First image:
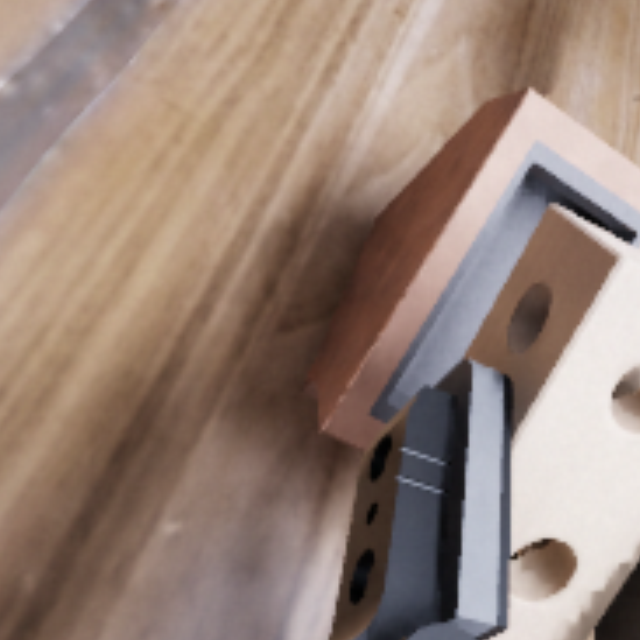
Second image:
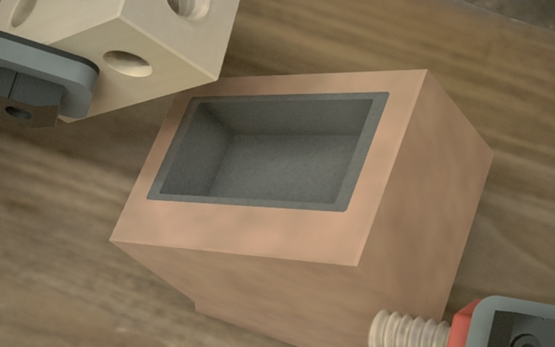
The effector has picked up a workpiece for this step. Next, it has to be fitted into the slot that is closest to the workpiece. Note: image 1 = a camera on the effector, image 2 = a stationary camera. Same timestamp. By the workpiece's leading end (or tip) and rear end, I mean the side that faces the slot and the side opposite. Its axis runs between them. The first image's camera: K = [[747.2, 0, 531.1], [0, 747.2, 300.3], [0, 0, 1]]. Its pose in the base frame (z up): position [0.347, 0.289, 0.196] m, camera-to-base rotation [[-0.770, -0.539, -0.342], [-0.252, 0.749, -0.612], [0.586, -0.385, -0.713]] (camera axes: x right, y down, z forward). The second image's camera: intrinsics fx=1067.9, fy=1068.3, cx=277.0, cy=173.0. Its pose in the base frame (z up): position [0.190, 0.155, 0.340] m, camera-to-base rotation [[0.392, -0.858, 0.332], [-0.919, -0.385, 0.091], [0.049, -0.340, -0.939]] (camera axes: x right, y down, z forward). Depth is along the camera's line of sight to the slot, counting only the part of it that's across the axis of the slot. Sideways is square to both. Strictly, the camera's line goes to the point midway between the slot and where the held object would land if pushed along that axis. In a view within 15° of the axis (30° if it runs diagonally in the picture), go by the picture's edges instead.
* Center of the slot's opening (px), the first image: (516, 315)
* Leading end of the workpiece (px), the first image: (531, 390)
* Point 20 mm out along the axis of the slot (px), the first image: (542, 334)
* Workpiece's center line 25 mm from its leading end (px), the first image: (581, 468)
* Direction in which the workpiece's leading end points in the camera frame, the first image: [-0.29, -0.35, 0.89]
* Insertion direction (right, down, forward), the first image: [-0.29, -0.18, 0.94]
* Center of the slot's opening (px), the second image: (260, 148)
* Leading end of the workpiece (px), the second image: (153, 53)
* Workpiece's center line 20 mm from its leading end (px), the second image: (90, 12)
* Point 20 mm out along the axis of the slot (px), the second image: (217, 107)
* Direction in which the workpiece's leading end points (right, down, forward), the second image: [0.69, 0.42, 0.60]
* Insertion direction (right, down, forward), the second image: [0.55, 0.51, 0.67]
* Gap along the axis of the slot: 39.1 mm
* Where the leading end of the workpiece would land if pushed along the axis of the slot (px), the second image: (242, 135)
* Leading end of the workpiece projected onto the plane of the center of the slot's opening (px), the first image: (481, 339)

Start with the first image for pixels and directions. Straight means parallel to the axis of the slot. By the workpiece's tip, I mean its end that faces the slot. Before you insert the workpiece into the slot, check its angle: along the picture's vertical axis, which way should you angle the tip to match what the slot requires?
Down

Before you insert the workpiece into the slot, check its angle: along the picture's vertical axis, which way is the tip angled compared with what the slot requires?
Up

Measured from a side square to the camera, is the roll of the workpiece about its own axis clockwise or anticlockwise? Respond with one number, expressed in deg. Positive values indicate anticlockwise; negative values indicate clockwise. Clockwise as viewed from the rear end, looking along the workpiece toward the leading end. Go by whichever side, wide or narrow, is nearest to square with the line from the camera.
31.0

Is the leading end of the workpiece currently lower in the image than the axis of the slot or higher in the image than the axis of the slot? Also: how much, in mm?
Lower, 5.1 mm

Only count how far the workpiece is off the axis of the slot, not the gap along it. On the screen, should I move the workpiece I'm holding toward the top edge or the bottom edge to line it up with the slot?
top

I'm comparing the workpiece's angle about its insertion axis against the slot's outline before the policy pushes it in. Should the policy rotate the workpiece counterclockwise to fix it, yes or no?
No.
